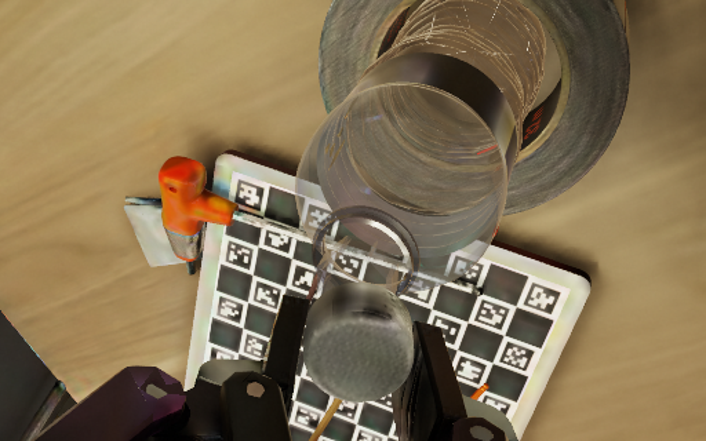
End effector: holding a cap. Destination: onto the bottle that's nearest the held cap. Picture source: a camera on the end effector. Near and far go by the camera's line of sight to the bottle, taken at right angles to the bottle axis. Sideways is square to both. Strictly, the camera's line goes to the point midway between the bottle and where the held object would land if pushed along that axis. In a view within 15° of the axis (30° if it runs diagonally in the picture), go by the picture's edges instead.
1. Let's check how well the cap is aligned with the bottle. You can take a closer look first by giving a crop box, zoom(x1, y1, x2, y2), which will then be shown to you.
zoom(290, 210, 510, 430)
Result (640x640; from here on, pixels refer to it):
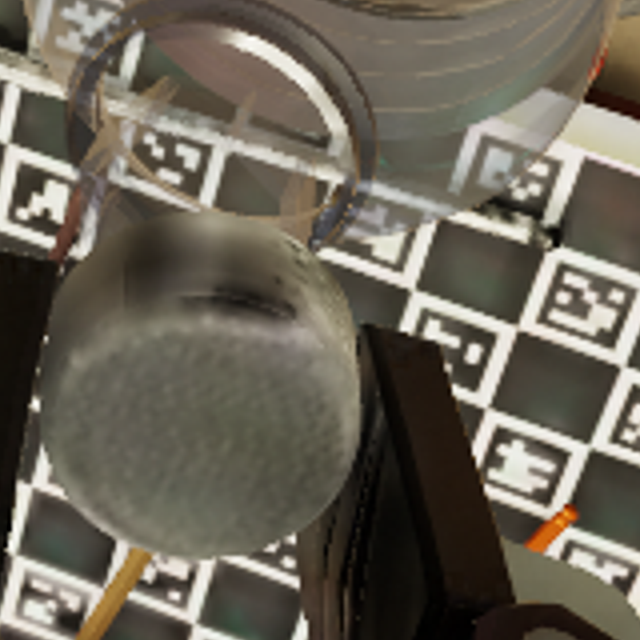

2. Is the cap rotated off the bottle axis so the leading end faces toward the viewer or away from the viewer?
away

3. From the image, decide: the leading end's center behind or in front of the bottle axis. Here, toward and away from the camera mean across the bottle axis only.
in front

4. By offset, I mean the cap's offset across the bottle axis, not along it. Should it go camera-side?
No.

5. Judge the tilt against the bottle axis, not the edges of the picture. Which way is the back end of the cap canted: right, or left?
It's canted right.

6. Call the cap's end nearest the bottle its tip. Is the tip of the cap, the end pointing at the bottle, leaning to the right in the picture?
No
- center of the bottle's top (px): [187, 222]
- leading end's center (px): [200, 347]
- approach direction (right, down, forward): [0.27, -0.47, 0.84]
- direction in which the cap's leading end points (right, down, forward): [0.01, -0.47, 0.88]

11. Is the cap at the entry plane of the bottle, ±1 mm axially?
no
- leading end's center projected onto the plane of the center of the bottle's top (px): [254, 230]
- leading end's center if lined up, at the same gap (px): [129, 338]
